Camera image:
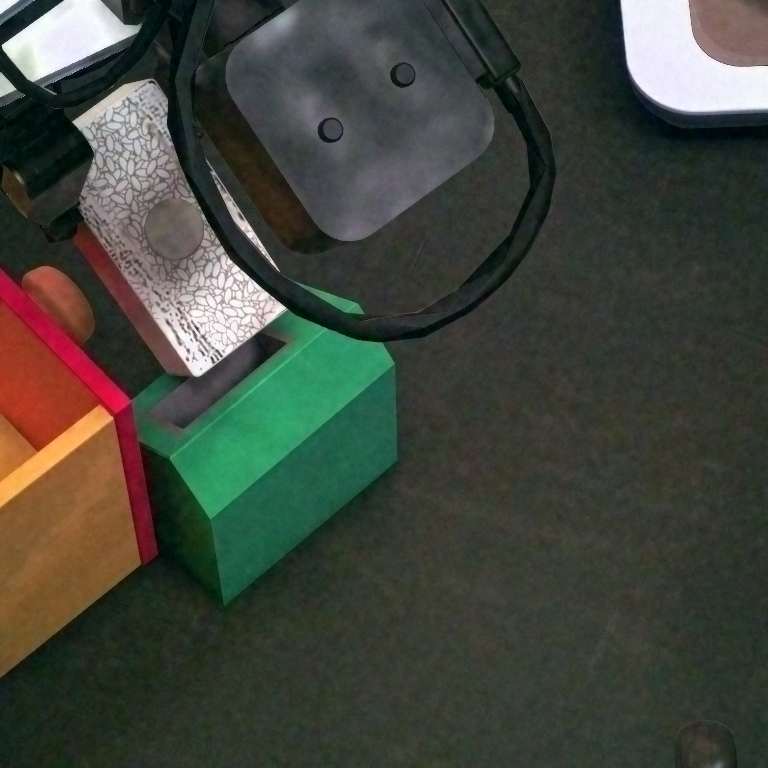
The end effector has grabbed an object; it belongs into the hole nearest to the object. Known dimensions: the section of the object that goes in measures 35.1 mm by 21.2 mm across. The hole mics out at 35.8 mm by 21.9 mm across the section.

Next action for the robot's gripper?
Swing the object's tail end 12° closer to the camera, pivoting on its leading end. Shift the object 9 mm left and 4 mm closer to the camera. Then guide it straight in.
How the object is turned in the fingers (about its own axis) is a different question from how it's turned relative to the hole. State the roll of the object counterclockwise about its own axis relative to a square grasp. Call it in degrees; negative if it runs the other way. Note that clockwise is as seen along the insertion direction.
-1
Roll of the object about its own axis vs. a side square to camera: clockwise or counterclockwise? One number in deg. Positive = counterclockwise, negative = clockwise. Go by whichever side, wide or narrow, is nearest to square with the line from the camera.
16
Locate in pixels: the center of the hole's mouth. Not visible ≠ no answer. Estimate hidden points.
(217, 377)
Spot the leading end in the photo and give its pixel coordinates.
(234, 340)
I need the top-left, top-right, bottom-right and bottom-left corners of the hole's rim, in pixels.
(147, 412), (249, 328), (287, 343), (183, 429)
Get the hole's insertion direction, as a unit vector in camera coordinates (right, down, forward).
[0.47, 0.76, 0.44]
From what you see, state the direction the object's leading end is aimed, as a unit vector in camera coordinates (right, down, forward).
[0.54, 0.81, 0.25]
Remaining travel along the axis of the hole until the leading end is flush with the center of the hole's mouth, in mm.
5 mm
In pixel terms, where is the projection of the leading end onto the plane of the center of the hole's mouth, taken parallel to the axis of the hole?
(243, 353)
